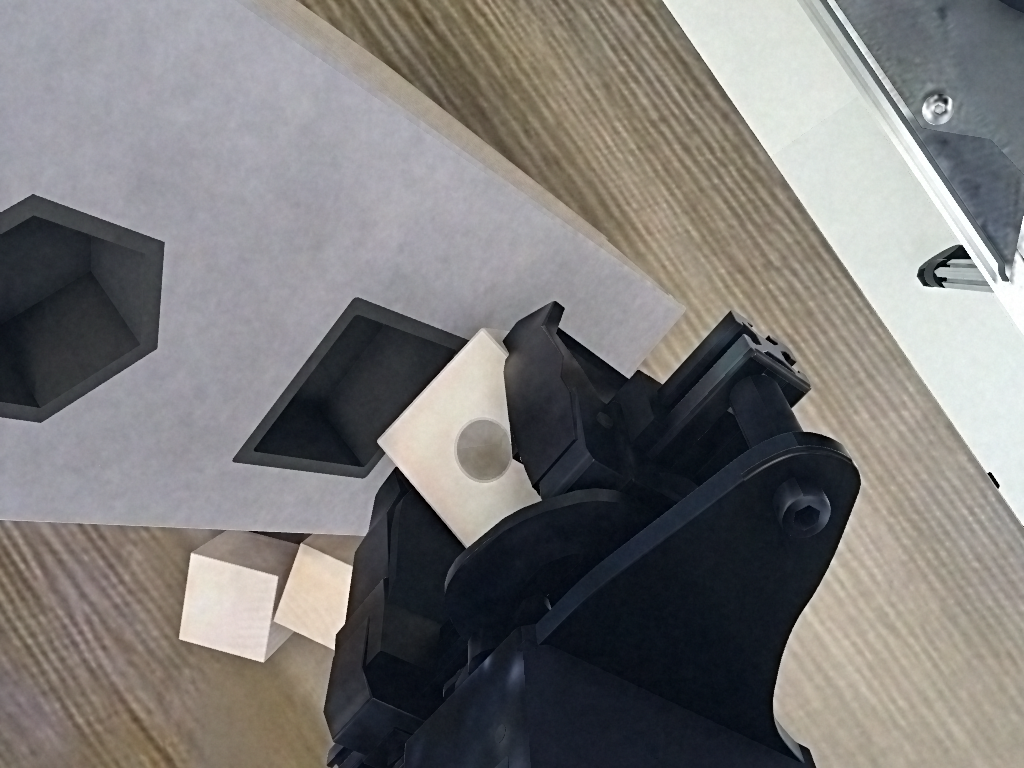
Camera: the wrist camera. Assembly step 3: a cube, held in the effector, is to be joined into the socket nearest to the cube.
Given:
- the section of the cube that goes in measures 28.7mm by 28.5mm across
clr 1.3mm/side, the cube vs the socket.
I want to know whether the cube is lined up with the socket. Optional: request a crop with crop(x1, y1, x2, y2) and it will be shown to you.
crop(220, 60, 710, 550)
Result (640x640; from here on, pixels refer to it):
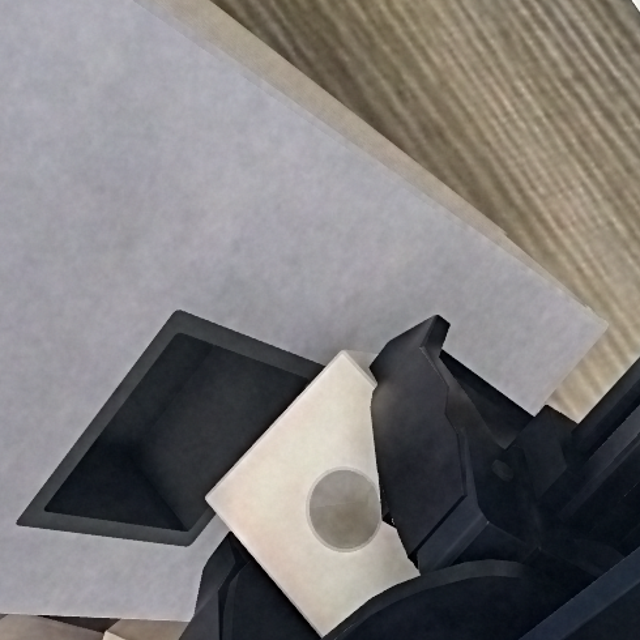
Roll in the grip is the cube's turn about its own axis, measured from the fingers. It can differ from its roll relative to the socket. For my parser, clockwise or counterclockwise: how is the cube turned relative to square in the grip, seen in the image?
clockwise
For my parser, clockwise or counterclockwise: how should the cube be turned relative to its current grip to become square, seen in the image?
counterclockwise
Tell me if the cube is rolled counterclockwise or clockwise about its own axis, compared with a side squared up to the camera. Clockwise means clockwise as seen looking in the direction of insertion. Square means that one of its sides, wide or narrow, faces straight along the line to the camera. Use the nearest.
Counterclockwise
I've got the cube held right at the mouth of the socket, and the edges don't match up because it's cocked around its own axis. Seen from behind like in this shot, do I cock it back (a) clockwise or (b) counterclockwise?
a
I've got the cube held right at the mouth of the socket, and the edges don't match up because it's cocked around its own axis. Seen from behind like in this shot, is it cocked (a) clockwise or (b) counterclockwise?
b
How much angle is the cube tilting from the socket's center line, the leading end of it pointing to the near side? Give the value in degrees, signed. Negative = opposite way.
12
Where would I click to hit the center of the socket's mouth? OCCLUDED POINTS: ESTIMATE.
(183, 441)
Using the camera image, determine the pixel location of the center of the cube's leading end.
(318, 423)
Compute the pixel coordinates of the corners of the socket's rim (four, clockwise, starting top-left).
(177, 331), (310, 379), (188, 532), (41, 511)
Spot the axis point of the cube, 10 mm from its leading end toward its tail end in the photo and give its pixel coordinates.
(363, 474)
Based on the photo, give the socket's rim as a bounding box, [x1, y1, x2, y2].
[41, 331, 310, 532]
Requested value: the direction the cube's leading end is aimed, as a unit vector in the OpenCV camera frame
[-0.64, -0.71, 0.29]
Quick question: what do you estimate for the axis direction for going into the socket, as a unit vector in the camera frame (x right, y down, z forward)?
[-0.61, -0.63, 0.48]
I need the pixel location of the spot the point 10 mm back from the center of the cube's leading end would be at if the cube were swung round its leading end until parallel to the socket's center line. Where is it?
(361, 469)
